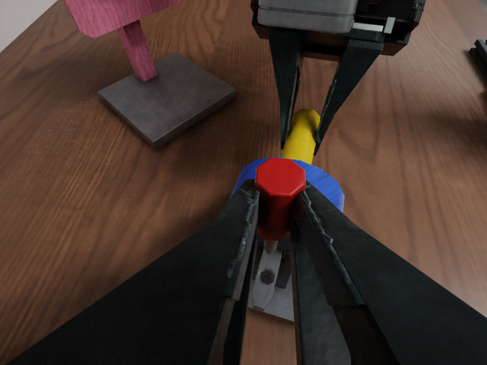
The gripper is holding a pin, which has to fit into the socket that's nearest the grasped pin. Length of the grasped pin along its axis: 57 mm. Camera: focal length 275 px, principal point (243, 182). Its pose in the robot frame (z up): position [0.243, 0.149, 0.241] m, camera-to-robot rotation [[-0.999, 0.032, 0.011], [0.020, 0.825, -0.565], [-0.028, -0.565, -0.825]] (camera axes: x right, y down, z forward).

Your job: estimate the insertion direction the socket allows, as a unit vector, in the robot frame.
[0.00, 0.00, -1.00]

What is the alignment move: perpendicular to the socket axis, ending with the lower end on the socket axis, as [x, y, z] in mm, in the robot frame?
[0.3, 2.8, 0.0]

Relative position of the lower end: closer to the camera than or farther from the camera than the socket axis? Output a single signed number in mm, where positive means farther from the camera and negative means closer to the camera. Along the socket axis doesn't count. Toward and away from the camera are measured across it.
2.8

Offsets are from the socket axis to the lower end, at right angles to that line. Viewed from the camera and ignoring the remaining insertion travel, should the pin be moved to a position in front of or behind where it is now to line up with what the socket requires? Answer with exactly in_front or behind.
in_front

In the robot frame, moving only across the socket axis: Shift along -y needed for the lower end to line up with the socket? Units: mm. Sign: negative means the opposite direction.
-2.8

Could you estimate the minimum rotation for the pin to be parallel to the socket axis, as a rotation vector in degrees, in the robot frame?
[-3, 1, 0]

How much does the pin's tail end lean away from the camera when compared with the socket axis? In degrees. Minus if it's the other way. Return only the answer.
3.4

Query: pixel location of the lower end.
(269, 252)

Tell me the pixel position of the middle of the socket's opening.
(266, 276)

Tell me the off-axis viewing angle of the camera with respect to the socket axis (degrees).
15.9 deg

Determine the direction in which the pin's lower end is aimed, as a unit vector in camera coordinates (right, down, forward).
[0.01, 0.61, 0.79]

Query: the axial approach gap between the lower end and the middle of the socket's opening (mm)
28.3 mm

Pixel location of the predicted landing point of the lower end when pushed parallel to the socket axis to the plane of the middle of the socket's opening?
(266, 270)

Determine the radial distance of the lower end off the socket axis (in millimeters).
2.8 mm
